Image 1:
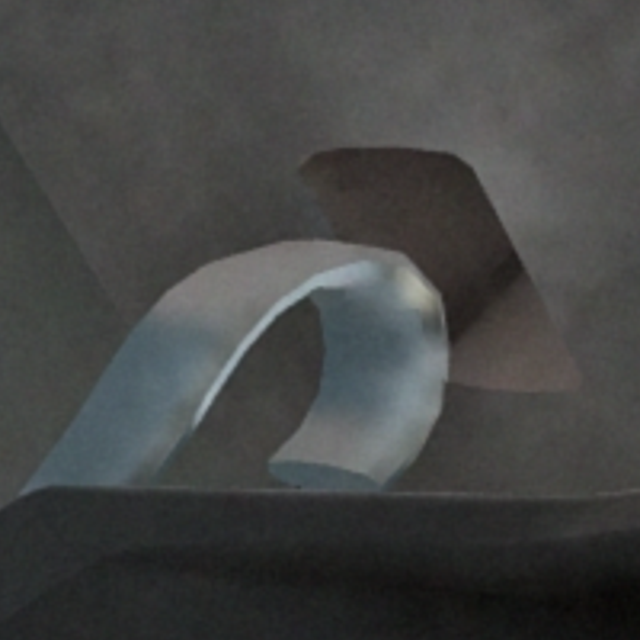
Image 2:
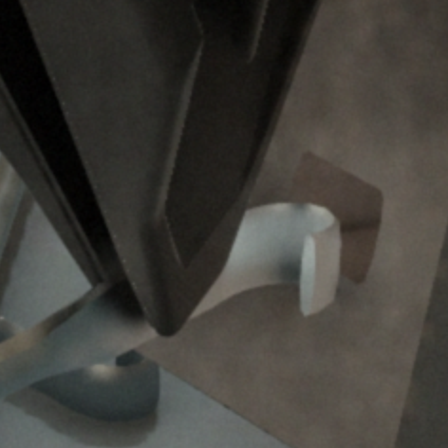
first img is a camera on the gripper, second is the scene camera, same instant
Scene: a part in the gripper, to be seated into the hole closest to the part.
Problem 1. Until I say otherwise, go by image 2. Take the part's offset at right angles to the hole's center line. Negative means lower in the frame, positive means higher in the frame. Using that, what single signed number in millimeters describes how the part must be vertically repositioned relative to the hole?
+2.9 mm
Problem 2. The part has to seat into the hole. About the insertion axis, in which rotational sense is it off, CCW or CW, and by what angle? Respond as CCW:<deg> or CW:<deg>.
CCW:7.0
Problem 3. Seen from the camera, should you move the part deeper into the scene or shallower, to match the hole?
Shallower
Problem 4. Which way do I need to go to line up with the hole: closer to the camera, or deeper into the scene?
Closer to the camera.
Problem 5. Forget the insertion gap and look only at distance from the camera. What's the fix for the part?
Move it toward the camera.
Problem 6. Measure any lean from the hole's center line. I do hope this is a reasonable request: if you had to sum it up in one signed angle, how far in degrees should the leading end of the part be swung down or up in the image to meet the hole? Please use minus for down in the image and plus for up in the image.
-8.6°
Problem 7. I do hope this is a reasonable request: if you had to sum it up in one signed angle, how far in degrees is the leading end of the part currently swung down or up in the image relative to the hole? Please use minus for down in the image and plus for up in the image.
+8.6°
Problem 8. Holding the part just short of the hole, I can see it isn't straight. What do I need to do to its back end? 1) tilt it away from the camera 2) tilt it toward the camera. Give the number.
1
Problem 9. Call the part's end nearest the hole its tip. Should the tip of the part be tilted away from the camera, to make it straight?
No
